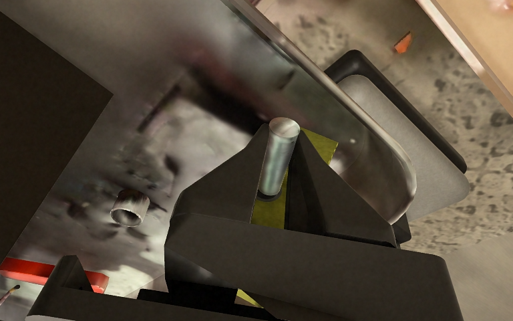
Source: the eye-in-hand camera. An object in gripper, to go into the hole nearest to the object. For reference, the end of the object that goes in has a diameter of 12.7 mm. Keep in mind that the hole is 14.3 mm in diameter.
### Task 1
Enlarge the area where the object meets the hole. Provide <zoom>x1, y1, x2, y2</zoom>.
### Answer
<zoom>220, 100, 340, 220</zoom>
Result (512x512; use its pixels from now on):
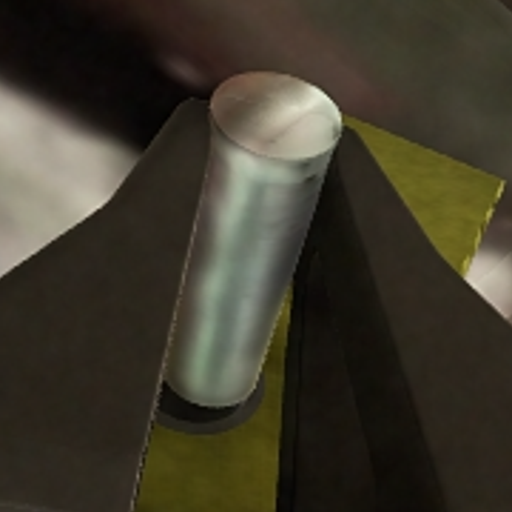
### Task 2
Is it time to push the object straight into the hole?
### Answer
Not yet. Shift the object 1.7 mm left. Then push it straight in.
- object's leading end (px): (208, 371)
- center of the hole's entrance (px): (193, 375)
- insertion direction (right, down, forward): [-0.14, 0.68, 0.72]
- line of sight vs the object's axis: 42 degrees
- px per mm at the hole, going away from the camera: 6.3
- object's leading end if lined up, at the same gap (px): (195, 364)
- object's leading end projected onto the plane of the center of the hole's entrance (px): (205, 381)
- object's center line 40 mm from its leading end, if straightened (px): (272, 122)
